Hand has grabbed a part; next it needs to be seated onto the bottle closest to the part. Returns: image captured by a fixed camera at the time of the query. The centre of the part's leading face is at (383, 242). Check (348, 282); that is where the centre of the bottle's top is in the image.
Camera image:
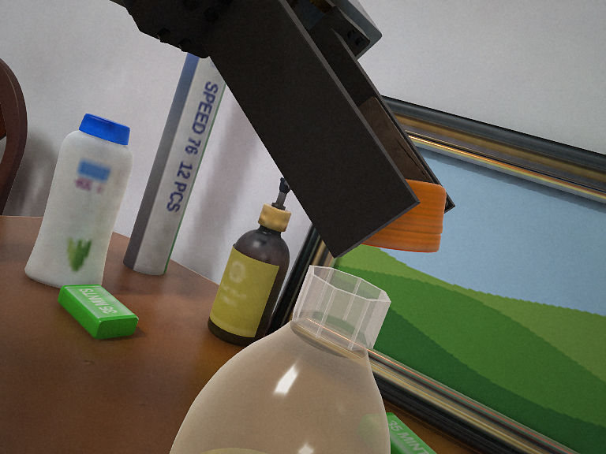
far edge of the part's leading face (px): (384, 237)
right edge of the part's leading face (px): (438, 250)
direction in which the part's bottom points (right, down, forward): [-0.14, 0.99, 0.09]
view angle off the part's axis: 84 degrees
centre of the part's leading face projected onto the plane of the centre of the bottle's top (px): (366, 286)
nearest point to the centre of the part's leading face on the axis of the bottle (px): (366, 237)
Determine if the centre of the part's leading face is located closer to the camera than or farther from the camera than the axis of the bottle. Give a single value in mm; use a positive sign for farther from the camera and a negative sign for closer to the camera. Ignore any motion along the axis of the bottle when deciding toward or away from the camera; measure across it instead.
4.2
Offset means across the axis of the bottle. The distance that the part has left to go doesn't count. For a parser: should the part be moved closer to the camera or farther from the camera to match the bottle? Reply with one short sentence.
It should be moved closer to the camera.
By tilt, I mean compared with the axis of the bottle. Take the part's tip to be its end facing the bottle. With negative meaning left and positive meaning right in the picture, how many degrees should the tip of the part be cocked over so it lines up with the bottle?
-12°
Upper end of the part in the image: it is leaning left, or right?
left
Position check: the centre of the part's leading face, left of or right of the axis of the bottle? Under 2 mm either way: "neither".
right
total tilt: 12 degrees
